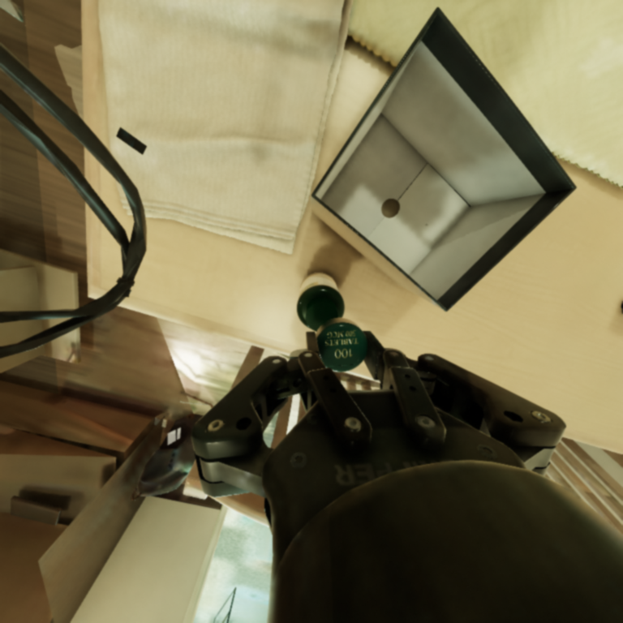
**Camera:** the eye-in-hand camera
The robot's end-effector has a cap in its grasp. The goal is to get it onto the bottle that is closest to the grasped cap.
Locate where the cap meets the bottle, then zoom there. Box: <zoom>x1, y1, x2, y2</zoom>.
<zoom>280, 290, 380, 390</zoom>
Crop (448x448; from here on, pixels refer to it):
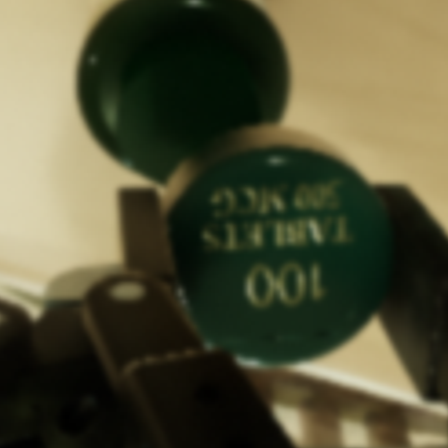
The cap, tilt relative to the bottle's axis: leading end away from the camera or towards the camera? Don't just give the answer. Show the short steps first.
If it were straight, the cap would be seen about 29° from end-on
It's seen about 24° from end-on
Its tail end leans 29 - 24 = 5° towards the camera, so its leading end points away from the camera
So: away
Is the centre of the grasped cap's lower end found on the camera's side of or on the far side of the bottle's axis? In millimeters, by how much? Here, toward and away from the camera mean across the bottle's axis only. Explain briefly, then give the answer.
Leading end at (264, 228), bottle at (188, 124)
Gap along the axis ≈ 32.2 mm
Pushed straight on, it lands at (245, 156)
Its miss has a component of 41.6 px away from the camera
Scale that way ≈ 4.35 px/mm
Offset = 41.6 / 4.35 = 9.6 mm
So: 9.6 mm to the far side
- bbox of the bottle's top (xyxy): [115, 54, 262, 190]
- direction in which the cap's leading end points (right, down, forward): [-0.02, -0.25, 0.97]
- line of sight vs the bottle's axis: 22 deg
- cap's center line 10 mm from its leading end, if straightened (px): (271, 256)
